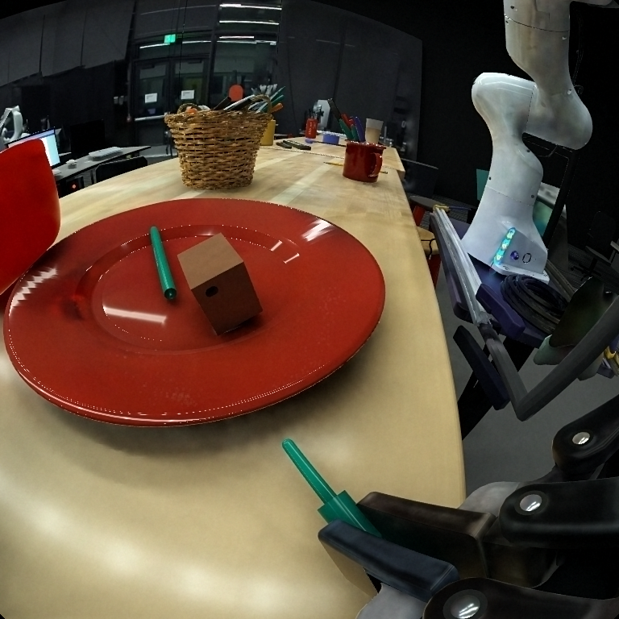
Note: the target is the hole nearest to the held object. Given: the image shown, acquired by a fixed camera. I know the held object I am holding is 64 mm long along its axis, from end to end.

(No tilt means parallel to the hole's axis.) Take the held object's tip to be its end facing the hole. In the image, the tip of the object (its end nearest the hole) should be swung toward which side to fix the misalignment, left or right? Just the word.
right
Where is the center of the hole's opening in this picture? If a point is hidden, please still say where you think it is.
[211, 291]
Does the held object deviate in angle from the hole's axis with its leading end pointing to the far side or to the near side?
near side
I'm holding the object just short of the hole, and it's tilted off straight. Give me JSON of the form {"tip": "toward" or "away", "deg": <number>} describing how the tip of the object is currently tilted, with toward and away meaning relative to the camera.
{"tip": "toward", "deg": 8}
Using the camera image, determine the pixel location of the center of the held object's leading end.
[284, 440]
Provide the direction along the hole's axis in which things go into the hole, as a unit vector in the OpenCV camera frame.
[-0.51, -0.56, 0.65]
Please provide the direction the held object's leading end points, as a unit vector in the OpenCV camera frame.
[-0.59, -0.61, 0.53]
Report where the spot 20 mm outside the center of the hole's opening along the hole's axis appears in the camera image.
[224, 314]
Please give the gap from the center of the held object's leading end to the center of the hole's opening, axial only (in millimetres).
84
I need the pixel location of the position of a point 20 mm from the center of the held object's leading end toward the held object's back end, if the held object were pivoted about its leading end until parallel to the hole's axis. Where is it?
[320, 494]
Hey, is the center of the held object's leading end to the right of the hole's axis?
no
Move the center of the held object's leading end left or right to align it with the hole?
right
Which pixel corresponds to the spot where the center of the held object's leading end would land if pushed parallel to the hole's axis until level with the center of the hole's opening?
[205, 294]
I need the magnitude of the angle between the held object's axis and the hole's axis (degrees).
9
